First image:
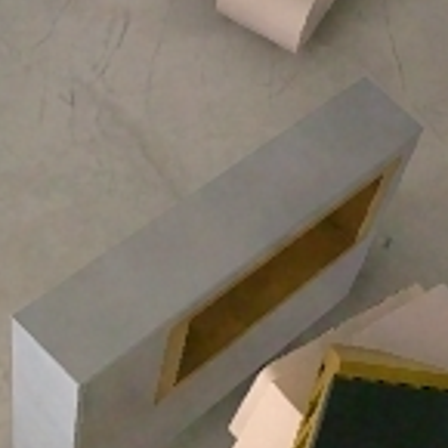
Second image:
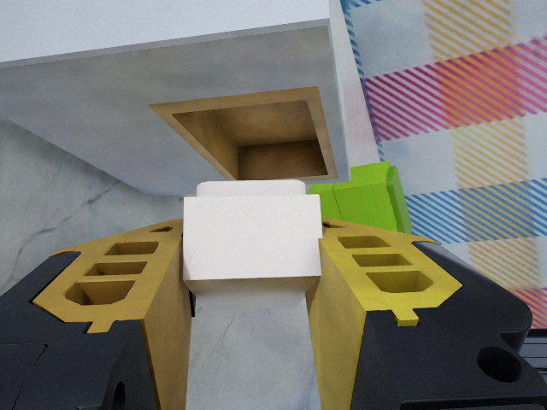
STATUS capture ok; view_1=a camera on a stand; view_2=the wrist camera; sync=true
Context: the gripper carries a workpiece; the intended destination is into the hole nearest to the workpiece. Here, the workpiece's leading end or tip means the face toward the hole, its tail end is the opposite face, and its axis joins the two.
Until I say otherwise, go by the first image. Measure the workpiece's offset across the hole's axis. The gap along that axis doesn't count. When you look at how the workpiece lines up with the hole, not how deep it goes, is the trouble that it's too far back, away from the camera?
Yes
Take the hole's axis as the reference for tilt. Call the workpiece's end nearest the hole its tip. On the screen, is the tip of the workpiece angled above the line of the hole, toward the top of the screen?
Yes
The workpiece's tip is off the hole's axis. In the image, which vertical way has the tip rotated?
Up
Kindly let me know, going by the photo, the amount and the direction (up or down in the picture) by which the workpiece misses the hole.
Down, 5 mm
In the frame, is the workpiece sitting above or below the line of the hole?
Below
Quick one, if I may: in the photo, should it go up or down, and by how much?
Up, 5 mm
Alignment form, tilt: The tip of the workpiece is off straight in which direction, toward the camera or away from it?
The tip is off straight by 4° away from the camera.
